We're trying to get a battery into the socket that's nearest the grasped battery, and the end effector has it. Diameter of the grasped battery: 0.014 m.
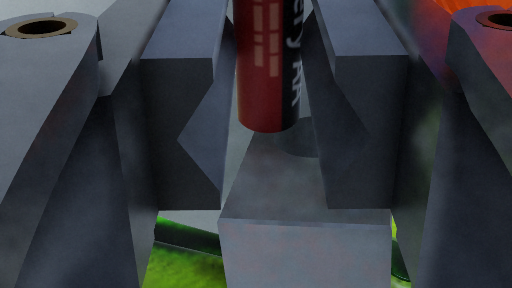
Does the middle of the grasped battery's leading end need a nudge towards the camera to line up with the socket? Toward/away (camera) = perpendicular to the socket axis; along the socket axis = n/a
Yes
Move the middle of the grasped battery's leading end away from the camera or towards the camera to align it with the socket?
Towards
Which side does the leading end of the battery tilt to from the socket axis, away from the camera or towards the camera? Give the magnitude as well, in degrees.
6 deg away
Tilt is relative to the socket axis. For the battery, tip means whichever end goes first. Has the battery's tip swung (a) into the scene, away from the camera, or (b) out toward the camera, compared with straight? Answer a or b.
a
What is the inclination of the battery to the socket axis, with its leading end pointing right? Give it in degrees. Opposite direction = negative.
-5
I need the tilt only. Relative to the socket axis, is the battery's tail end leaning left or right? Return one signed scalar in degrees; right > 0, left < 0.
5
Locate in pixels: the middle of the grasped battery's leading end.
[268, 121]
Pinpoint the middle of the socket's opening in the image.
[316, 135]
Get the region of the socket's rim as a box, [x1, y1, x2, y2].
[273, 115, 360, 157]
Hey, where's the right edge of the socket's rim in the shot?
[360, 132]
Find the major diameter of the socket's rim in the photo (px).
87
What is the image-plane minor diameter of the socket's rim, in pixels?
42
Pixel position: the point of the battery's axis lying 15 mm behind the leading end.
[268, 61]
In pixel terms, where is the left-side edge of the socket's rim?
[273, 138]
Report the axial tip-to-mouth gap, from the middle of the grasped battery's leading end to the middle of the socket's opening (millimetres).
2
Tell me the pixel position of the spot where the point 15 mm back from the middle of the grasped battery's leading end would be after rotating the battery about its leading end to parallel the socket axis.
[262, 58]
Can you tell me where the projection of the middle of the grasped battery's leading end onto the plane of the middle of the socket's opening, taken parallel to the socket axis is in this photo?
[269, 127]
